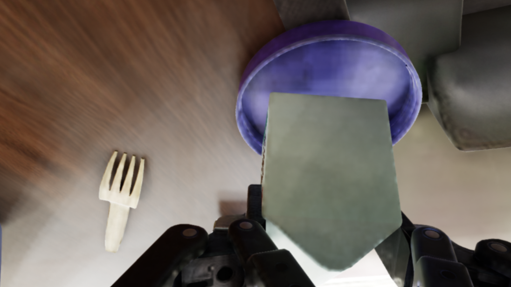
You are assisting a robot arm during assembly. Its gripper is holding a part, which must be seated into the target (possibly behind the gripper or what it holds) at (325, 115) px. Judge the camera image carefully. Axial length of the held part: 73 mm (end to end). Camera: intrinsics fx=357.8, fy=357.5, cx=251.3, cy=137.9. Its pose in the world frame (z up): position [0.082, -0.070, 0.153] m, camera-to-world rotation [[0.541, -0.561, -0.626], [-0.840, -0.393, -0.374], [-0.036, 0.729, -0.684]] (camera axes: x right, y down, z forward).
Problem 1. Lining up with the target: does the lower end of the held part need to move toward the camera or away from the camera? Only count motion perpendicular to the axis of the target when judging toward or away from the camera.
away
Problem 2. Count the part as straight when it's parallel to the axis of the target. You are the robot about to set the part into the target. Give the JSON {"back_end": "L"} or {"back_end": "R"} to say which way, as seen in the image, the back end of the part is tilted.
{"back_end": "L"}
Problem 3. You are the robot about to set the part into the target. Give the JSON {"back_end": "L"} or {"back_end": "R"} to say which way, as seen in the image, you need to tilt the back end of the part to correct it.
{"back_end": "R"}
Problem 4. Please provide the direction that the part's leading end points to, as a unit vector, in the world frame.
[0.23, 0.11, -0.97]
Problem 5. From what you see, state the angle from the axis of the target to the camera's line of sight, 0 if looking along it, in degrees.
44°
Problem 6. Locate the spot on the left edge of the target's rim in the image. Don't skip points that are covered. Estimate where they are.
[240, 128]
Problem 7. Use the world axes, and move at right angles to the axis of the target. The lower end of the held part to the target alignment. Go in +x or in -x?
+x
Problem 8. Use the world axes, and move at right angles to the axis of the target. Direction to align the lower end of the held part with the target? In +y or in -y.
-y
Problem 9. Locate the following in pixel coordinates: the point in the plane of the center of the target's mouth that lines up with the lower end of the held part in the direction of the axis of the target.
[315, 111]
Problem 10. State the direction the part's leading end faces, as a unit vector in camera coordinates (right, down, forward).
[0.06, -0.88, 0.48]
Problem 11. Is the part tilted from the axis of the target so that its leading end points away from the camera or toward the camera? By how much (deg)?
toward, 14°
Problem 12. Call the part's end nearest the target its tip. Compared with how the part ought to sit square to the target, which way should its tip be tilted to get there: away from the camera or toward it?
Away from the camera
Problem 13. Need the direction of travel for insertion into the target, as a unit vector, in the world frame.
[0.00, 0.00, -1.00]
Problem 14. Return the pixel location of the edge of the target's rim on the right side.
[419, 102]
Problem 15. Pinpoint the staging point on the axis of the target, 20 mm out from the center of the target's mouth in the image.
[330, 144]
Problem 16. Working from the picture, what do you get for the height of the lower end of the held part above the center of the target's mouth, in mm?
9 mm
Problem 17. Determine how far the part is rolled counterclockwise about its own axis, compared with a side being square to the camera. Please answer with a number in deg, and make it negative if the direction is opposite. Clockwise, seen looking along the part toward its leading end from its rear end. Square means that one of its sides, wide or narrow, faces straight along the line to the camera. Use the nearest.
-12
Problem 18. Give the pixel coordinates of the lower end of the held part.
[316, 124]
